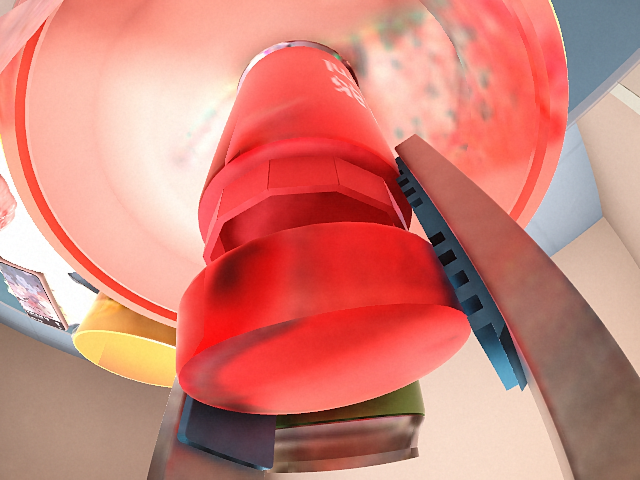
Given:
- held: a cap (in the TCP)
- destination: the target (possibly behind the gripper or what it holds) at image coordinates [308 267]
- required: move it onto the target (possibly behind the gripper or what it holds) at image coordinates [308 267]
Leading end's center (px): (318, 318)
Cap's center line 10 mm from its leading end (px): (328, 371)
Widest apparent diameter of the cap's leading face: 271 px
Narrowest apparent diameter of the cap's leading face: 142 px
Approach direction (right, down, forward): [-0.08, -0.74, 0.67]
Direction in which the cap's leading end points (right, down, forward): [-0.18, -0.72, 0.67]
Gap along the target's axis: 12 mm
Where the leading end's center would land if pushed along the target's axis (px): (313, 266)
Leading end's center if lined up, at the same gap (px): (312, 319)
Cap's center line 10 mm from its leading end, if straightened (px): (322, 372)

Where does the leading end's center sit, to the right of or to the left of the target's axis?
Right

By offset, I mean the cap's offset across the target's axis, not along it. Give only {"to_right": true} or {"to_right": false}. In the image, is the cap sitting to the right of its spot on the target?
{"to_right": true}

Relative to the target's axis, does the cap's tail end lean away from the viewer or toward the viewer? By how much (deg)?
Toward, 1°

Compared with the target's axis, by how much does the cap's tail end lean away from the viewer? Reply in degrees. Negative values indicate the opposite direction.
-1

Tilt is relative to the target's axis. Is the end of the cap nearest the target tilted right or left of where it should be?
left

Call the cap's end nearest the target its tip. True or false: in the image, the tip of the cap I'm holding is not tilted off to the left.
False
